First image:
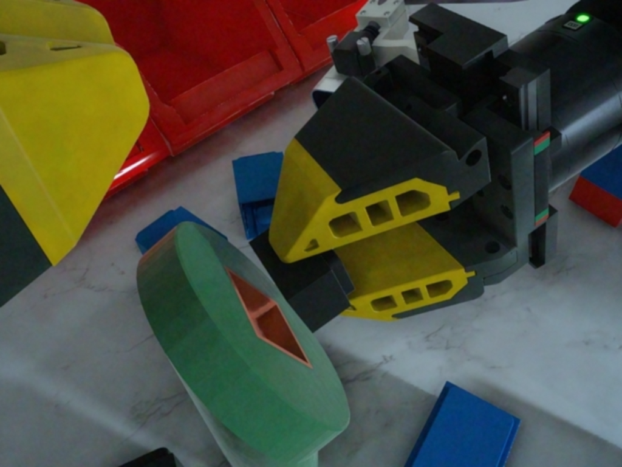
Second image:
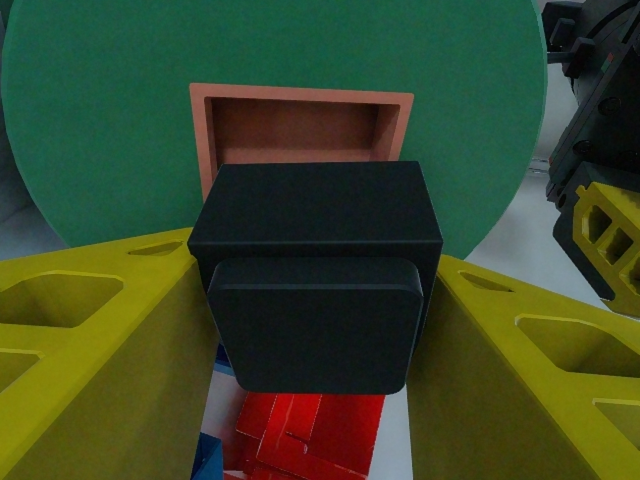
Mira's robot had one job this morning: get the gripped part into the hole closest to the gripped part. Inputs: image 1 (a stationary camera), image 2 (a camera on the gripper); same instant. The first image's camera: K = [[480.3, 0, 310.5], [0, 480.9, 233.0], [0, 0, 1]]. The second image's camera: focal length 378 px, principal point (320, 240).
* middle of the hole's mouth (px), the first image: (268, 317)
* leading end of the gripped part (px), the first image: (280, 288)
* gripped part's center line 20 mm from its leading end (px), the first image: (323, 259)
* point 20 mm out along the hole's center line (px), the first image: (307, 284)
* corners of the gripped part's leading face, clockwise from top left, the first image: (247, 242), (276, 278), (312, 334), (286, 301)
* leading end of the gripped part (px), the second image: (322, 236)
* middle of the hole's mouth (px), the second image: (300, 185)
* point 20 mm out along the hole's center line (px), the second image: (314, 253)
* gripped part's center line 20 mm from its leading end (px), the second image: (318, 326)
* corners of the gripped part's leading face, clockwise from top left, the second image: (220, 163), (419, 159), (399, 292), (252, 291)
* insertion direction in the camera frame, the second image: [-0.14, -0.64, 0.75]
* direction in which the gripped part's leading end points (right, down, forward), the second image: [0.04, -0.67, 0.75]
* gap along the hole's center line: 10.8 mm
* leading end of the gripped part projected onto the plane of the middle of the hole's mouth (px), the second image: (314, 203)
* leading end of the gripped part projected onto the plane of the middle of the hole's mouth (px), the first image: (260, 306)

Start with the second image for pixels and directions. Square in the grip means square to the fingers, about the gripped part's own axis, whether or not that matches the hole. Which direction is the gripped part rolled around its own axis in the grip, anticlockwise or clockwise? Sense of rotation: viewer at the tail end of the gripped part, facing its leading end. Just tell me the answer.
anticlockwise

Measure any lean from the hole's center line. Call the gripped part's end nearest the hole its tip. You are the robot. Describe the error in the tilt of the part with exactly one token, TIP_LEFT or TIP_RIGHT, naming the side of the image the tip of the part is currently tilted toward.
TIP_RIGHT

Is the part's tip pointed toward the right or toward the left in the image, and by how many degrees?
Toward the right, 10°

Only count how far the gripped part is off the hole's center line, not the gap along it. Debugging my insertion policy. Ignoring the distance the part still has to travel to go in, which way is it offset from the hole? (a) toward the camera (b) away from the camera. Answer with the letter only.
b

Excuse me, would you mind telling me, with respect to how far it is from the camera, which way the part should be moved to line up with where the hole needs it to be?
Nearer the camera

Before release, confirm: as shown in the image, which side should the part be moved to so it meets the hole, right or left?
Left

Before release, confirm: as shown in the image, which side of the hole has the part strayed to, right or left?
Right

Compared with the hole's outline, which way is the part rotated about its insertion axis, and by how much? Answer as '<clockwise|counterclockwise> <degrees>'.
counterclockwise 8

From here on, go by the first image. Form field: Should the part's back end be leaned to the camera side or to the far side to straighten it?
The back end should be leaned 9° to the camera side.

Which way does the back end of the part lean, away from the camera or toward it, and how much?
Away from the camera, 9 degrees.
